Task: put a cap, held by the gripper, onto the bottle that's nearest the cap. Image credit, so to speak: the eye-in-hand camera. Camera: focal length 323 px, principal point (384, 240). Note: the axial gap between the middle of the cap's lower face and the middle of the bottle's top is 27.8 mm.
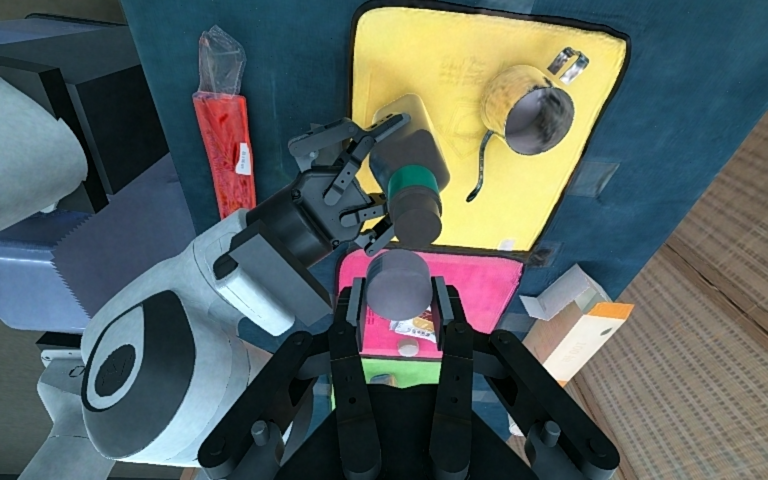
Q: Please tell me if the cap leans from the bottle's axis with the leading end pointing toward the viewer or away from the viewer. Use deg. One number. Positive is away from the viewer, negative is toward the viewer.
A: 7
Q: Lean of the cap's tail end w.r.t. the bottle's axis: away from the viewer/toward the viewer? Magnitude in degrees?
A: 7° toward
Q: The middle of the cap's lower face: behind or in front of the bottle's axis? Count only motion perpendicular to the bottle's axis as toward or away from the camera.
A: Behind
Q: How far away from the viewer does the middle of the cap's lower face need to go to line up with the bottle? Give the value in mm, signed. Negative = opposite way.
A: -13.3
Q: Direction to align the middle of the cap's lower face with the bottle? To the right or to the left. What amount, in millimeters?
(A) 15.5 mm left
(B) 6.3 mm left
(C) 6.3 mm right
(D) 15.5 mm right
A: D
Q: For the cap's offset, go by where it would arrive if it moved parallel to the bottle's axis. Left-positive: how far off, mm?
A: 15.5 mm
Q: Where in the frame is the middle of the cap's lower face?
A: (397, 275)
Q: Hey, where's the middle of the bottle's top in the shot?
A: (417, 229)
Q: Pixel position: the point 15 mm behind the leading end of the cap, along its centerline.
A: (398, 291)
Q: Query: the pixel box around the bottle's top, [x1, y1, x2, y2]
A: [393, 208, 441, 247]
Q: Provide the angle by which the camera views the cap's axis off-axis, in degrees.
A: 37
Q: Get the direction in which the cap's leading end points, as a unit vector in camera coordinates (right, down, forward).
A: [0.01, -0.51, 0.86]
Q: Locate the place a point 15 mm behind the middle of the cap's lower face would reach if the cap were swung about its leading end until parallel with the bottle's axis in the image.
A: (399, 293)
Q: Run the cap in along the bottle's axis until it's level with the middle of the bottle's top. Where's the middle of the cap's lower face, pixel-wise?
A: (396, 247)
